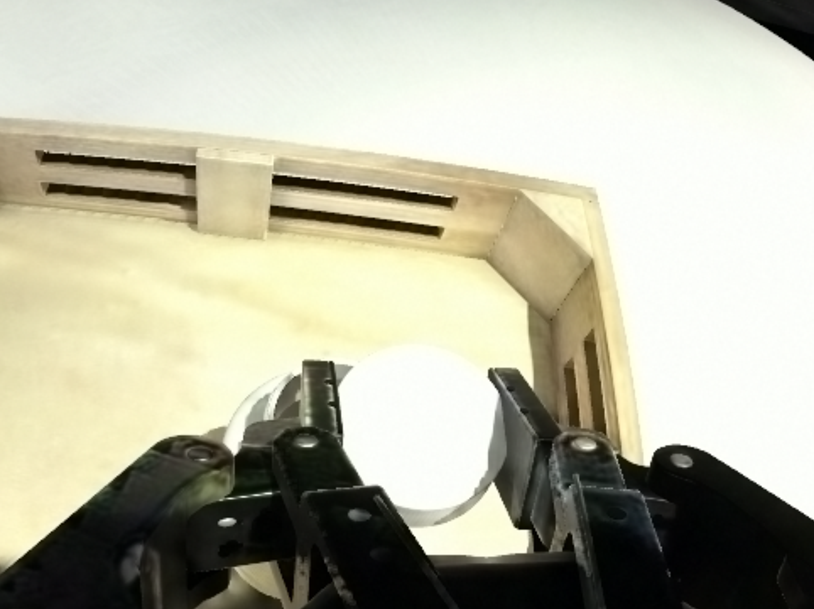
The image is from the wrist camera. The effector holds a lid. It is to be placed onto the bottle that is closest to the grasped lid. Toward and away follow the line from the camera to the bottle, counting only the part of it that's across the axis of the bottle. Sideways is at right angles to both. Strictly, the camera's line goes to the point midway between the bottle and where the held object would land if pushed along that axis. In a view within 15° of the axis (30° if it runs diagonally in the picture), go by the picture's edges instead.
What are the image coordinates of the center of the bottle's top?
[340, 421]
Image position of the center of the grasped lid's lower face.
[412, 443]
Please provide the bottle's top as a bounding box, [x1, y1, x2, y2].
[266, 356, 411, 491]
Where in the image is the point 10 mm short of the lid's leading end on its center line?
[420, 424]
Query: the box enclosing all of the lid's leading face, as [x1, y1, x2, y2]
[324, 367, 497, 527]
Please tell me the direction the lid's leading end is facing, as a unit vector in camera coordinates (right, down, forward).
[0.00, 0.57, 0.82]
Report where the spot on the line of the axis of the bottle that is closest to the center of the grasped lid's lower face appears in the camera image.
[344, 409]
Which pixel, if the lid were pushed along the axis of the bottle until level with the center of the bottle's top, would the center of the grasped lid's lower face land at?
[405, 454]
